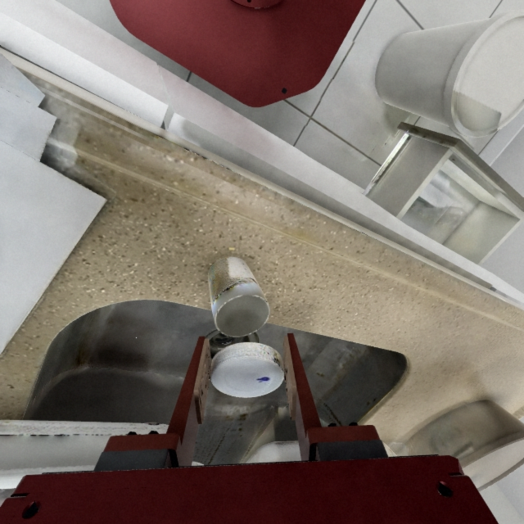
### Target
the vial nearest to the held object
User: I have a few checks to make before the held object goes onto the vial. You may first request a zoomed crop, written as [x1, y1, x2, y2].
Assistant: [130, 250, 310, 430]
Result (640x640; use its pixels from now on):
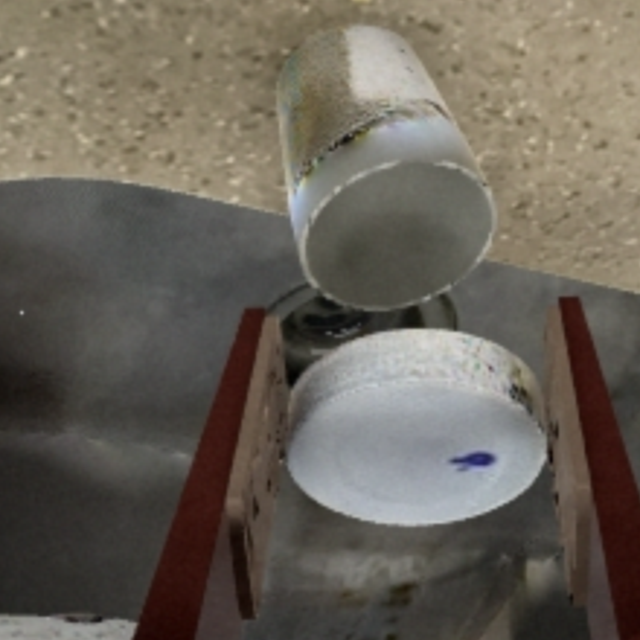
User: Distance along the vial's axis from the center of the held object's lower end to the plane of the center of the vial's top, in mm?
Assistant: 33.0 mm
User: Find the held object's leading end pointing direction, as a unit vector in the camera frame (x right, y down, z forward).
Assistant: [-0.04, -0.61, 0.79]
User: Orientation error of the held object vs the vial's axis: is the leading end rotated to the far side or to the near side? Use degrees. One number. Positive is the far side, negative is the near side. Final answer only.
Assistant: -0.6
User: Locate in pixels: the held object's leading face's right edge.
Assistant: (541, 389)
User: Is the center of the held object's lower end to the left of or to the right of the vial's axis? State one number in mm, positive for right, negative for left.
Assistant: -6.4
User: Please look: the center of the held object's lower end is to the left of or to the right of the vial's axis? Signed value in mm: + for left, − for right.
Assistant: 6.4
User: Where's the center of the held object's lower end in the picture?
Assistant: (416, 406)
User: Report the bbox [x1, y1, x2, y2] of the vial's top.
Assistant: [299, 160, 497, 312]
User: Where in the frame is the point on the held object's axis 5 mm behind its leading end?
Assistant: (417, 432)
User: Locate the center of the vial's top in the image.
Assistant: (401, 239)
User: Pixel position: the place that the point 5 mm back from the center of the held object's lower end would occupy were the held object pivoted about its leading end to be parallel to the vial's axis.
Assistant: (424, 430)
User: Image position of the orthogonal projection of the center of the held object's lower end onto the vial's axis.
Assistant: (447, 375)
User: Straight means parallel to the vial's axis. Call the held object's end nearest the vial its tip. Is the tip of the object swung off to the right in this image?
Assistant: Yes.
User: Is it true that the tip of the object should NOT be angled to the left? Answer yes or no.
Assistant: no
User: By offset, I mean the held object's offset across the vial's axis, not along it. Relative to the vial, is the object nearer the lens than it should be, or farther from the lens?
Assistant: Farther
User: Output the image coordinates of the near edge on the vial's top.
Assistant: (379, 166)
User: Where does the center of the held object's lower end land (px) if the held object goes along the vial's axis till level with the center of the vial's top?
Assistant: (375, 268)
